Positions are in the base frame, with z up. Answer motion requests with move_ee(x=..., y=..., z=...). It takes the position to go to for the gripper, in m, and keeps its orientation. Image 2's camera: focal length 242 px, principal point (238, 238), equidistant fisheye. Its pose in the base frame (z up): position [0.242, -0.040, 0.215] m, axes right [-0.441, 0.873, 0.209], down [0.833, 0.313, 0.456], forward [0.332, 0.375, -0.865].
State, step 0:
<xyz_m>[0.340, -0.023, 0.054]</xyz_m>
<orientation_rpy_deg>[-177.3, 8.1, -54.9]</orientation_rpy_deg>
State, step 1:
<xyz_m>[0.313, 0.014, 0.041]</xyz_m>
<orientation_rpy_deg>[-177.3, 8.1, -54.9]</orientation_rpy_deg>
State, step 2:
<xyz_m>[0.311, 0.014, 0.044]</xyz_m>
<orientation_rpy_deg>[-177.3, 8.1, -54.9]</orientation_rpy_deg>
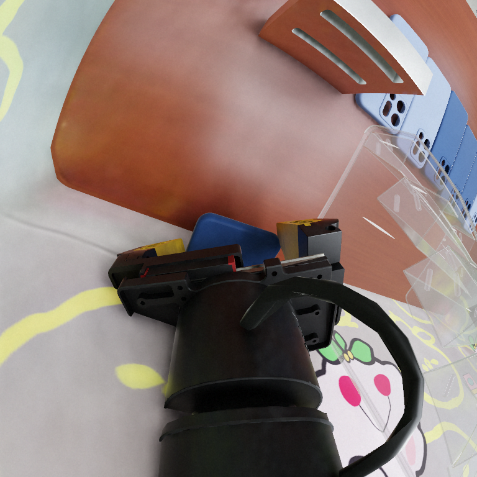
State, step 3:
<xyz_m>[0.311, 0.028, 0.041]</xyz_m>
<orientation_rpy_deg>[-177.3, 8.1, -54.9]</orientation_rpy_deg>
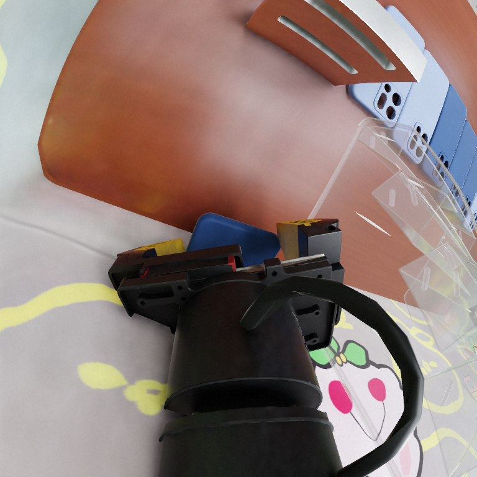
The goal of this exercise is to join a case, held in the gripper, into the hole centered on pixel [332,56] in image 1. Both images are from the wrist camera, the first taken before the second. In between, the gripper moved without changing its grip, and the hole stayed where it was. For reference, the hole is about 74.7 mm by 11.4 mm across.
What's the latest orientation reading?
[-177.3, 8.1, -54.9]
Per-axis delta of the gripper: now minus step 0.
[-0.029, 0.051, -0.013]
